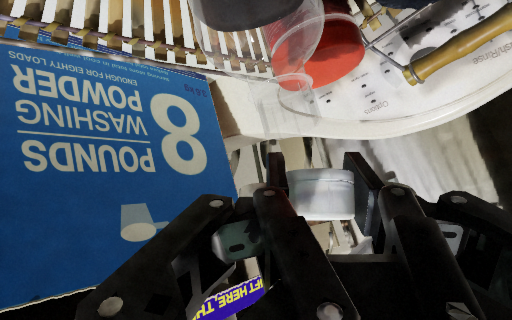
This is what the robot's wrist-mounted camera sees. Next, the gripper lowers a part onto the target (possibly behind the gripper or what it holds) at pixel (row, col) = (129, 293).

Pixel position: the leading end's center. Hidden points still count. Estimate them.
[317, 174]
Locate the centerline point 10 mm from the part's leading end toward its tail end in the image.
[317, 197]
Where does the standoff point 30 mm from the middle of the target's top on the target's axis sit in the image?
[312, 194]
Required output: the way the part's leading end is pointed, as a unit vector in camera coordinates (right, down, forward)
[0.00, -0.98, 0.20]
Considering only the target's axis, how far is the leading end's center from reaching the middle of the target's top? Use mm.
22 mm
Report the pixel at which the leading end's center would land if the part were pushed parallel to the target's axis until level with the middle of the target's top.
[303, 127]
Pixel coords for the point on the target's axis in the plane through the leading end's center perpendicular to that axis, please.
[306, 176]
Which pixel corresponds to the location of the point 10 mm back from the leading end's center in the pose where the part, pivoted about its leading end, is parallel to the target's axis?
[323, 196]
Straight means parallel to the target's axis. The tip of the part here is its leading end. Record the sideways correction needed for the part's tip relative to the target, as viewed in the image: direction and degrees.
Left, 15°
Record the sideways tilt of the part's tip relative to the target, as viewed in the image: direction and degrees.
Right, 15°
